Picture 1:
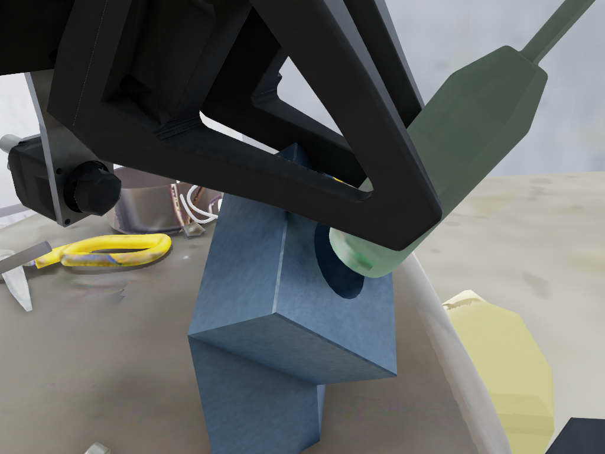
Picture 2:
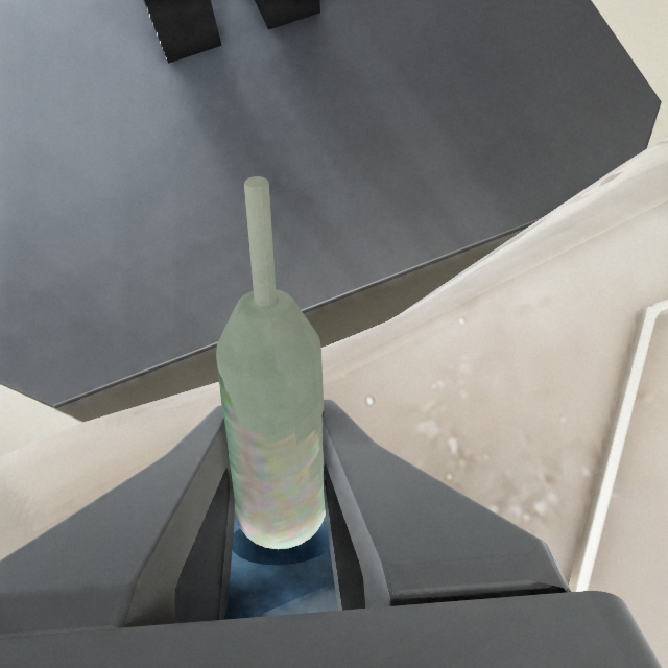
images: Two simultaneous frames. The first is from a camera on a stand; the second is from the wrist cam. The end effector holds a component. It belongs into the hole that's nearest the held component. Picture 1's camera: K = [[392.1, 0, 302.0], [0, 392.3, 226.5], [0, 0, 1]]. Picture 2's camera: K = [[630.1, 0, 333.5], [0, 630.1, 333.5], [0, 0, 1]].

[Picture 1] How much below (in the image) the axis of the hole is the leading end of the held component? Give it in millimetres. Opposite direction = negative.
-0.2

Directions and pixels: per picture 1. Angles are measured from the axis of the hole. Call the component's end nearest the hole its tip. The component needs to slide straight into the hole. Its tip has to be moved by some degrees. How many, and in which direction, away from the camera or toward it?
10 degrees, toward the camera.

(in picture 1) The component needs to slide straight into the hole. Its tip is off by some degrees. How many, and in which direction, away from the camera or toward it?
10 degrees, away from the camera.

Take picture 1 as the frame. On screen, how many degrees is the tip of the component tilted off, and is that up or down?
25°, down

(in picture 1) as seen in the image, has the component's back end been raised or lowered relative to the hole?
it's been raised.
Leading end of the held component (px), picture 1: [358, 249]
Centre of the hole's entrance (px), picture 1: [341, 256]
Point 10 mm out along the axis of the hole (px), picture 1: [370, 246]
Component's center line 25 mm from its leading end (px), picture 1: [414, 186]
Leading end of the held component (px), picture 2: [281, 513]
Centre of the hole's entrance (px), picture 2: [283, 537]
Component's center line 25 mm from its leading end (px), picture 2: [275, 438]
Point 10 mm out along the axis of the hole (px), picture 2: [281, 497]
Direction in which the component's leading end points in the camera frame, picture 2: [0.00, 0.81, 0.58]
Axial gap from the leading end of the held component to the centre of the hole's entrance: 6.1 mm
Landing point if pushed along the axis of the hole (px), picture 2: [282, 537]
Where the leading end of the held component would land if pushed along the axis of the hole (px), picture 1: [341, 255]

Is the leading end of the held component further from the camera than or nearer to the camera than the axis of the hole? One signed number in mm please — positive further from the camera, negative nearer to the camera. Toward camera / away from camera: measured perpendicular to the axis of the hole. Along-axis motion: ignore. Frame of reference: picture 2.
-0.1
